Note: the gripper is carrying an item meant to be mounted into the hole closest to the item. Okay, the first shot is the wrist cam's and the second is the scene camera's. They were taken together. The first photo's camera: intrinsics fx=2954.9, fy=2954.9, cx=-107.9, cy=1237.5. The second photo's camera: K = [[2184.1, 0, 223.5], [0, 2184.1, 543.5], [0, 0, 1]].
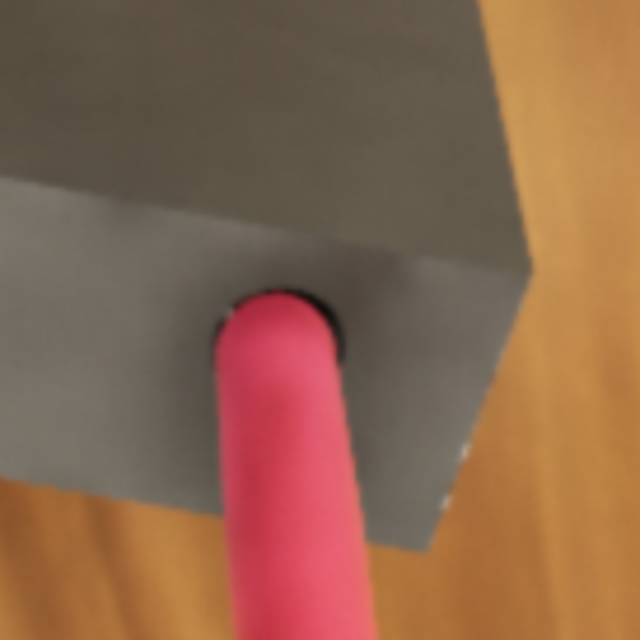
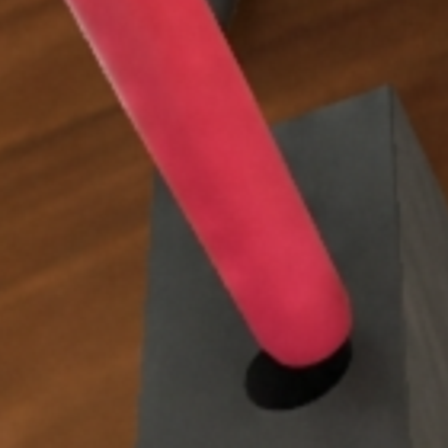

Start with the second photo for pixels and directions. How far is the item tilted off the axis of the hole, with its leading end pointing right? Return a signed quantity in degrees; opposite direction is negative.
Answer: -1.0

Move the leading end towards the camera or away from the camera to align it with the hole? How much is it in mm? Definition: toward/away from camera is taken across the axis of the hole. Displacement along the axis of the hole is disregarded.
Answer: 0.3 mm towards

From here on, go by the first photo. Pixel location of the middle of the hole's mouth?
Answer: (277, 349)

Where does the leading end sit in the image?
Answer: (272, 331)

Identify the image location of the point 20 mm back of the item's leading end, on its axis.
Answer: (287, 475)

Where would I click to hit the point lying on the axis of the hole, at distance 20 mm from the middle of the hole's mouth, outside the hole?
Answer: (290, 496)

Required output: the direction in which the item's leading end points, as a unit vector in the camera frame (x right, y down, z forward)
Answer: [0.03, -0.73, 0.68]

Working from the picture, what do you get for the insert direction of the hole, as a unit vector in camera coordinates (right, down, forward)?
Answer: [0.04, -0.74, 0.67]

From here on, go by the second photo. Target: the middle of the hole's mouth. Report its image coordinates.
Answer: (298, 366)

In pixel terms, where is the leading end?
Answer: (314, 341)

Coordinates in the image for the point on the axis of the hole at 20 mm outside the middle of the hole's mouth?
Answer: (205, 203)

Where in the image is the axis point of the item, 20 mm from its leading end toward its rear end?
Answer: (227, 174)

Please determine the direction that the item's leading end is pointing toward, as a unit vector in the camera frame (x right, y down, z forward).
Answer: [0.39, 0.63, 0.67]

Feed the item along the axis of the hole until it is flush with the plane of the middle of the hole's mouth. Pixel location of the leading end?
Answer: (320, 351)

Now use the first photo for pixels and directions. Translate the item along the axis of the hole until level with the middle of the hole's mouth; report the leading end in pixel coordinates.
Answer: (271, 322)
